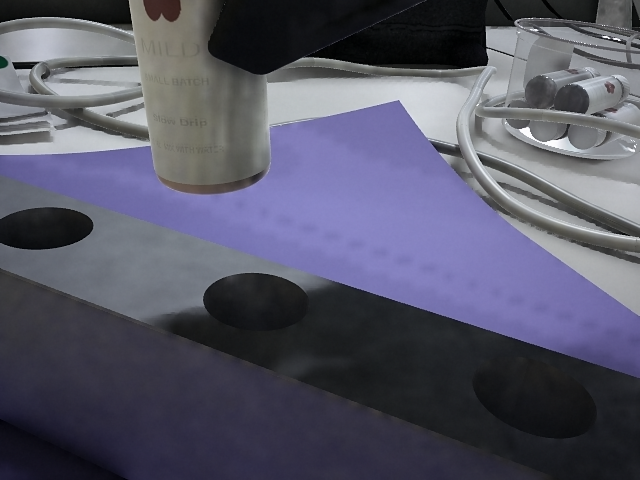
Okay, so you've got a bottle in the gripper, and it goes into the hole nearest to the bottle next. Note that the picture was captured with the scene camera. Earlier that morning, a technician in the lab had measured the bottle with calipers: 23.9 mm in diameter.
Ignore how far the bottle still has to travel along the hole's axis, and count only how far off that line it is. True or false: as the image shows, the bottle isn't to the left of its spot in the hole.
False

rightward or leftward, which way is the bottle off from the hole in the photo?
leftward

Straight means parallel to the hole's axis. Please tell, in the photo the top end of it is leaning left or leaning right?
left

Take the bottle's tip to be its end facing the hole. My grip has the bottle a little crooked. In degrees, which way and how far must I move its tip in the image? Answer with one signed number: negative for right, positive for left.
7.4°

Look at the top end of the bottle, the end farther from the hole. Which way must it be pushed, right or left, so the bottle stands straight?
Right

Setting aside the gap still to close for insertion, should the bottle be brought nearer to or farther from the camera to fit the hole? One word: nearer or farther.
farther

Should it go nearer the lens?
No
